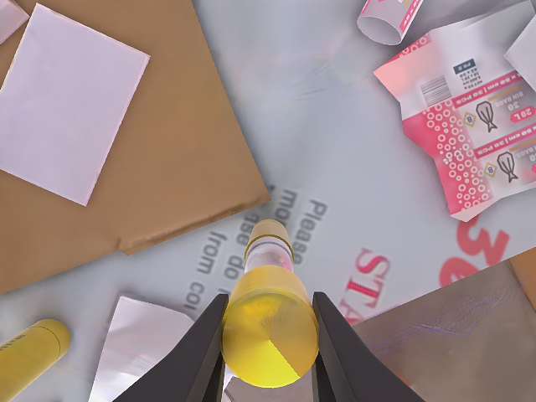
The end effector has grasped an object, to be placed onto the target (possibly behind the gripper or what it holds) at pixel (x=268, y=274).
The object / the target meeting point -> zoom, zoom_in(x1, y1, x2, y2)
zoom_in(200, 230, 350, 380)
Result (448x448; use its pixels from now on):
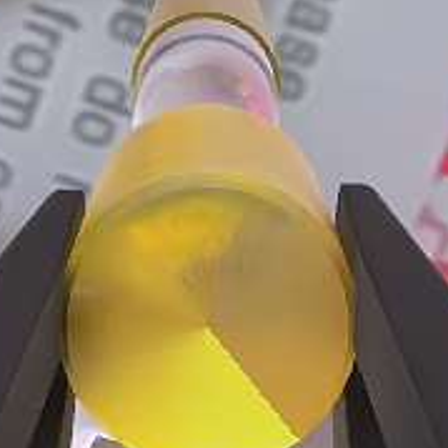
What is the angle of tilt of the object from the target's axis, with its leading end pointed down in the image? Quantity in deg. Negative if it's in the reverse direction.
1
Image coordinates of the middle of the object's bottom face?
x=206, y=219
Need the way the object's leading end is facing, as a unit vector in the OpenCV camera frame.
[0.00, -0.03, 1.00]
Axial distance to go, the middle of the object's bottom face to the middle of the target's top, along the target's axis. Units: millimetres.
Hard to tell from nearly end-on: probably 30 to 47 mm. A side view would help.
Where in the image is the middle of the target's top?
x=204, y=131
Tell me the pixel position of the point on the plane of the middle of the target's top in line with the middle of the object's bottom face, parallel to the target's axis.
x=207, y=142
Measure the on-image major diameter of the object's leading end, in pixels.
234 px
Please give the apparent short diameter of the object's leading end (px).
229 px
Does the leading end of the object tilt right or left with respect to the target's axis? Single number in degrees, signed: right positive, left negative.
0
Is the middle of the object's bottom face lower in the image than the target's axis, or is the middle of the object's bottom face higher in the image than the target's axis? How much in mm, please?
lower, 1.5 mm
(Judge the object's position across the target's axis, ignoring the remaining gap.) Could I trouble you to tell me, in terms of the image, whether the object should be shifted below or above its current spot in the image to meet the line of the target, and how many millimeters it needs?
Above, 1.5 mm
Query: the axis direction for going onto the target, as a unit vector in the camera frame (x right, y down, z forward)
[0.01, -0.06, 1.00]
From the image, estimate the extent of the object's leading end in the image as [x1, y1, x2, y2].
[90, 103, 323, 334]
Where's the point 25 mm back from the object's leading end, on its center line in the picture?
x=207, y=308
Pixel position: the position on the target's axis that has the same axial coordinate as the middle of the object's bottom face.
x=203, y=206
